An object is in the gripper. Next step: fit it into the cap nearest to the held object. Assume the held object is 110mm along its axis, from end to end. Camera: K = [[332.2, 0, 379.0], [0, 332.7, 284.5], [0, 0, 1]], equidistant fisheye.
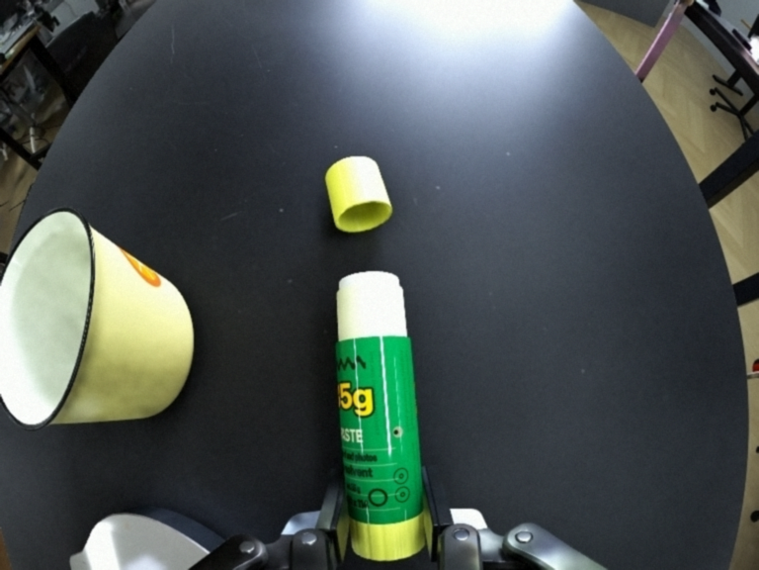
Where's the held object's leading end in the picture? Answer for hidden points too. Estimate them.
[368, 281]
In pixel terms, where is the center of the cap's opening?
[363, 217]
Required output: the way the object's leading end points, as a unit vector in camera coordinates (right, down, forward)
[-0.07, -0.95, 0.29]
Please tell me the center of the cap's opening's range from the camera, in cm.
17.1 cm
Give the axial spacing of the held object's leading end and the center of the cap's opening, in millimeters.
40.3
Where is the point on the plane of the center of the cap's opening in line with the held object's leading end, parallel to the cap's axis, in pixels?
[348, 200]
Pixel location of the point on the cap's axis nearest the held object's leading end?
[383, 290]
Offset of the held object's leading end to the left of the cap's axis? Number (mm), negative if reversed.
5.3
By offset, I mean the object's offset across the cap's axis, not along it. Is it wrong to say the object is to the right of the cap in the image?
Yes
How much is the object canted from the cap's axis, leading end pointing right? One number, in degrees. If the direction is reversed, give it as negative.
10
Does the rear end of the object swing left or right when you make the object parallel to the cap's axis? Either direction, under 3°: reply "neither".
Right
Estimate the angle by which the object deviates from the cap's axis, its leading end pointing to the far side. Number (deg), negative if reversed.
0
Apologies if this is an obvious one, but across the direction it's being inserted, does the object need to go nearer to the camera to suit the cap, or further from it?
further
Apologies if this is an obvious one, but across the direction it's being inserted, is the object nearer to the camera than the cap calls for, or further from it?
nearer
